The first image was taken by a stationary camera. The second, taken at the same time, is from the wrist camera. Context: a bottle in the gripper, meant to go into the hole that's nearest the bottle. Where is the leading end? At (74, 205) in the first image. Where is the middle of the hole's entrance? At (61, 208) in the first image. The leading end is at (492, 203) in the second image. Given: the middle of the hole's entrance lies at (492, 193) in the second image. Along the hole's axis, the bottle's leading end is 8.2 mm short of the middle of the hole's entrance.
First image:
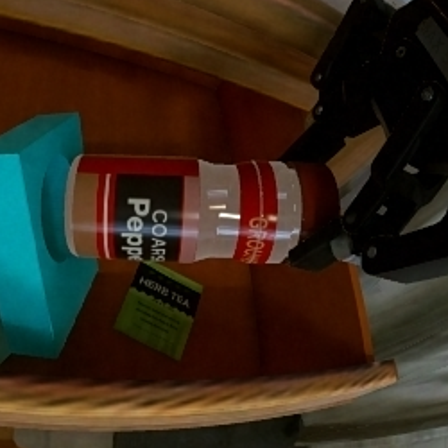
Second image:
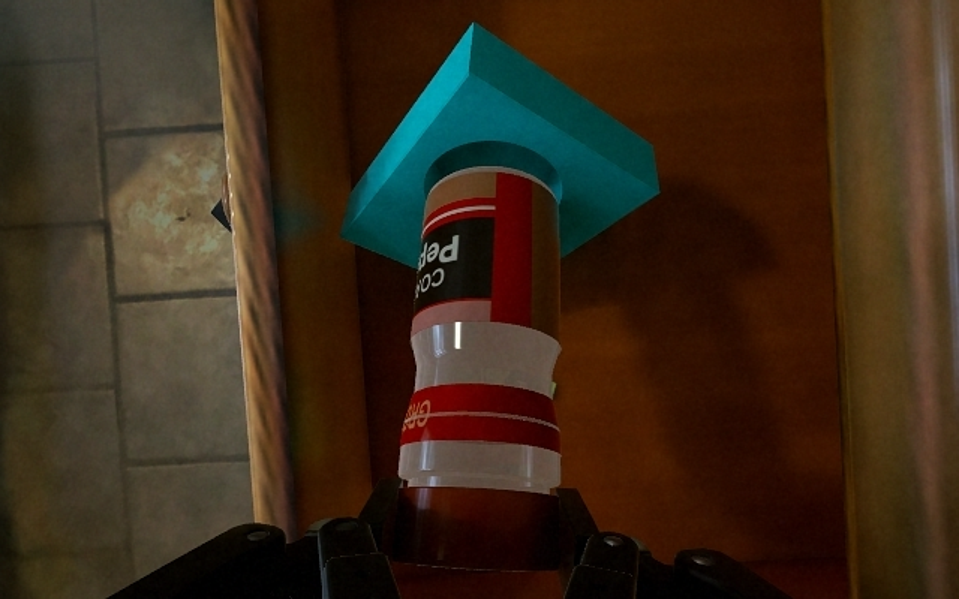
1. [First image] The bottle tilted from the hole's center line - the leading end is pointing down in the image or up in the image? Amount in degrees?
Up, 3 degrees

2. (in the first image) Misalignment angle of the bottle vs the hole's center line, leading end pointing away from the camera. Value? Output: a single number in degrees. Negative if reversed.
-6

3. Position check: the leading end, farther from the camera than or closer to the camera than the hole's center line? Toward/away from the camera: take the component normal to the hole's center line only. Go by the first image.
Closer

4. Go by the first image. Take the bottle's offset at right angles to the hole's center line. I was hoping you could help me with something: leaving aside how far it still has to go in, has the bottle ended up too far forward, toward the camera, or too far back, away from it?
forward
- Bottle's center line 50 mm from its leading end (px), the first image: (171, 209)
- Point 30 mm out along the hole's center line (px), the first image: (116, 208)
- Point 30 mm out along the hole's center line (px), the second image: (489, 252)
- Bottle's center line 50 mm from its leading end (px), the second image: (486, 318)
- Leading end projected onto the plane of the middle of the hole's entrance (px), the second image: (493, 188)
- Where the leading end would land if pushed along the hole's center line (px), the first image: (59, 205)

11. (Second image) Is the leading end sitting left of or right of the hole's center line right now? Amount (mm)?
Right, 0.1 mm
